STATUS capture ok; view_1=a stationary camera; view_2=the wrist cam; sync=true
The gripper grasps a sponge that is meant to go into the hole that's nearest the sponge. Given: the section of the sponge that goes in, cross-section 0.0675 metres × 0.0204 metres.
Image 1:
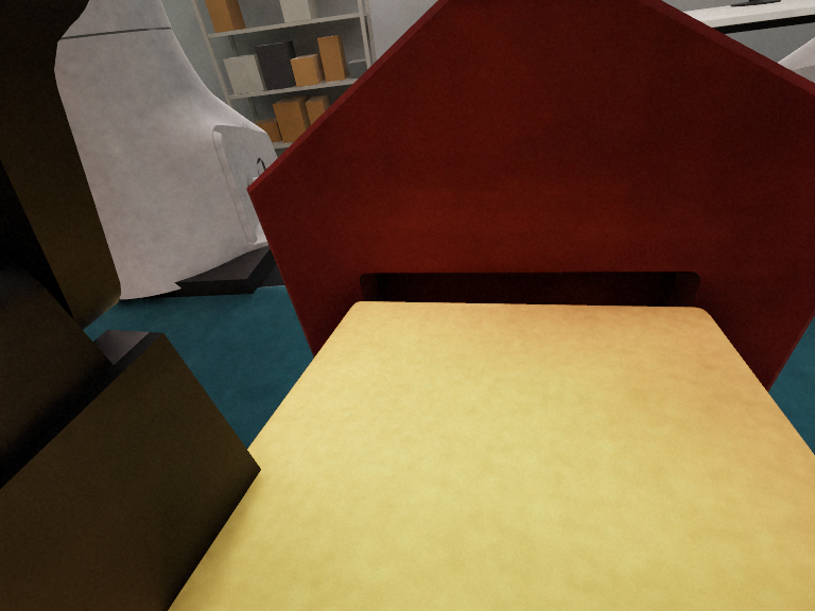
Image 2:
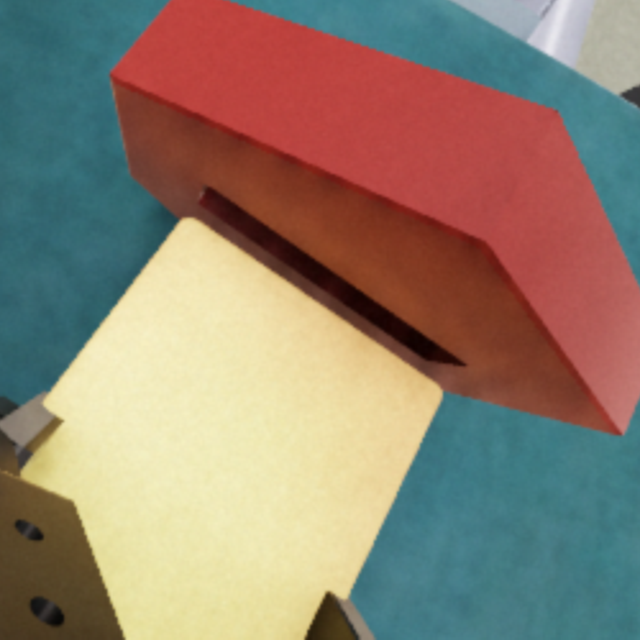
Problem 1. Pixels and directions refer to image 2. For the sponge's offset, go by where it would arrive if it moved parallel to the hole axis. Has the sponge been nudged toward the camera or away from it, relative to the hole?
Away from it

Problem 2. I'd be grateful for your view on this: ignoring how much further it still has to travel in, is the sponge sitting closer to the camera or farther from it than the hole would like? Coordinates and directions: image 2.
farther

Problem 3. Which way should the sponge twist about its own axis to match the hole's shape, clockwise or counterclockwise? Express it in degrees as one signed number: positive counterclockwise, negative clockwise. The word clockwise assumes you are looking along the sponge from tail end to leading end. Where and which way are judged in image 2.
0

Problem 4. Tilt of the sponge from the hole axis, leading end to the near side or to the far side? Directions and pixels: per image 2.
far side

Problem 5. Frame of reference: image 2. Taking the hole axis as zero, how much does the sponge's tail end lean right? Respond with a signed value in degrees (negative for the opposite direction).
2
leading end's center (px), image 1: (509, 342)
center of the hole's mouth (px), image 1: (510, 312)
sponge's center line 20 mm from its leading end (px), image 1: (508, 410)
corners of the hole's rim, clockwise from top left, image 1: (357, 273), (704, 271), (674, 355), (375, 342)
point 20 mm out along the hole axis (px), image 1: (509, 380)
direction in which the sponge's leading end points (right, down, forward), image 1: [0.23, -0.50, 0.83]
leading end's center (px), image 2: (307, 308)
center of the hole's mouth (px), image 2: (327, 281)
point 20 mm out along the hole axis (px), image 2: (279, 358)
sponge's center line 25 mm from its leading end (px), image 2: (248, 408)
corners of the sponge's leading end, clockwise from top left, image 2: (188, 210), (448, 388), (403, 387), (177, 234)
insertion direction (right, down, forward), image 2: [0.53, -0.81, 0.26]
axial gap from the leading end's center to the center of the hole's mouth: 7.3 mm
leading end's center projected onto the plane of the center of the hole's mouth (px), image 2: (324, 281)
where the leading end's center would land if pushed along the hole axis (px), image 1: (510, 320)

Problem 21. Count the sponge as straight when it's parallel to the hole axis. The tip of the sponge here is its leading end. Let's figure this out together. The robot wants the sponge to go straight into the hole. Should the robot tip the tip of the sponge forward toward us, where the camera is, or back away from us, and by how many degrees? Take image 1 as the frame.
Forward toward us, 7 degrees.
